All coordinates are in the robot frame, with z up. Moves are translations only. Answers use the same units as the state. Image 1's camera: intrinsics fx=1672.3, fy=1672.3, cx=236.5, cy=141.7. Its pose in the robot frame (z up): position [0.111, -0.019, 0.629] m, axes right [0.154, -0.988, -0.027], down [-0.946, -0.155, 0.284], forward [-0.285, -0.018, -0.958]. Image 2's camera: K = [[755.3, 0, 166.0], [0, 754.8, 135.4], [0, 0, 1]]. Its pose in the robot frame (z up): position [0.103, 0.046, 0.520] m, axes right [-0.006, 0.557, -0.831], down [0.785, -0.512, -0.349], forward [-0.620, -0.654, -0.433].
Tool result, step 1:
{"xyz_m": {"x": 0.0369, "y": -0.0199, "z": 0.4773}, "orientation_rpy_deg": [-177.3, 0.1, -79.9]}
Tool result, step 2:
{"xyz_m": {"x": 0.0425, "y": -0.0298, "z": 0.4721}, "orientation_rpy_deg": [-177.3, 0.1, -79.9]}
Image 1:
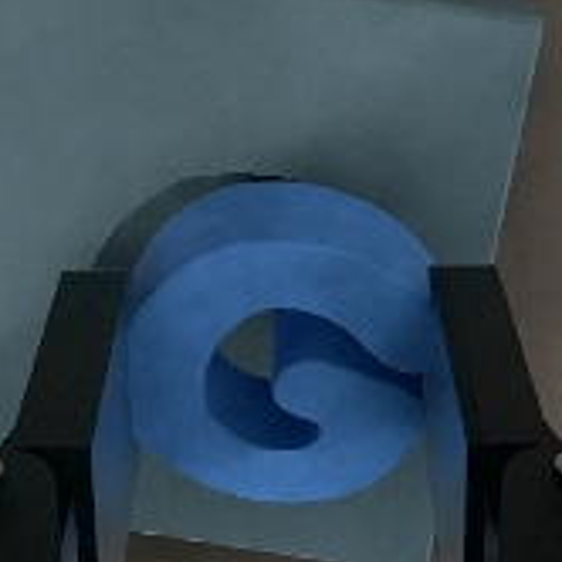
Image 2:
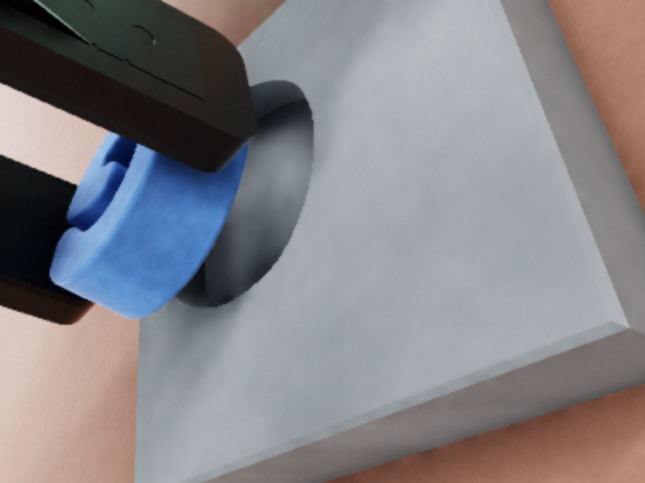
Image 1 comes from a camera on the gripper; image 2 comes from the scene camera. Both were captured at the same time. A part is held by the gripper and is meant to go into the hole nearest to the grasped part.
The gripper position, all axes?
{"x": 0.0425, "y": -0.0298, "z": 0.4721}
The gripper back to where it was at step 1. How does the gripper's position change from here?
{"x": -0.0056, "y": 0.0099, "z": 0.0052}
